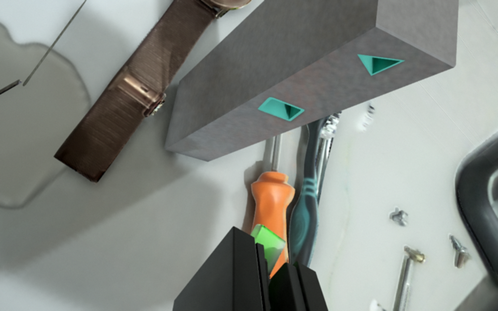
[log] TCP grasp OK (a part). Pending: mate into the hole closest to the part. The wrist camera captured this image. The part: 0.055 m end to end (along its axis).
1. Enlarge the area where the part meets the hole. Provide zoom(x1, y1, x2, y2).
zoom(190, 70, 420, 300)
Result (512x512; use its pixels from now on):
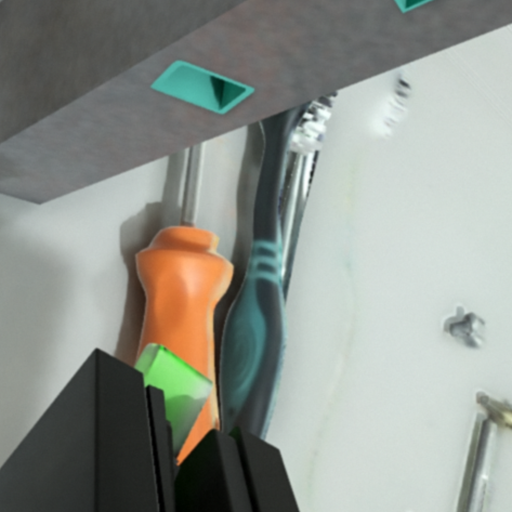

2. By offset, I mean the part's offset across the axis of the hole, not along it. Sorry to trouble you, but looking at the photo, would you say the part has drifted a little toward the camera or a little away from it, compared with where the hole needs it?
away

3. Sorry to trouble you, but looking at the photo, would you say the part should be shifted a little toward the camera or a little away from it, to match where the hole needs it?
toward

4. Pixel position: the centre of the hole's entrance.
(202, 88)

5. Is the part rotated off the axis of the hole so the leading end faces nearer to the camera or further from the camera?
Further

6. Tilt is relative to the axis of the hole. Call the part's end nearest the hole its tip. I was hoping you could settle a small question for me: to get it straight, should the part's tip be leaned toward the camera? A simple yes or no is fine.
Yes

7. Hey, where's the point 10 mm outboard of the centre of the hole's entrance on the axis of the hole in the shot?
(191, 158)

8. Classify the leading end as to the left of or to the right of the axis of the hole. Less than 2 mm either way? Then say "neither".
Right

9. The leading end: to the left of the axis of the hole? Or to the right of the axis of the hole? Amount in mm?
3 mm right

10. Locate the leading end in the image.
(181, 359)

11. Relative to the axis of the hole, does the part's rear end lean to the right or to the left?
Left

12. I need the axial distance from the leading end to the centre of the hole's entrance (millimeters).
36

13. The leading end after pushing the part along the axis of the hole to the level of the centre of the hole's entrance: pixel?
(222, 93)

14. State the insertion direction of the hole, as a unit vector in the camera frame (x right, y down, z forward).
[0.17, -0.95, 0.26]
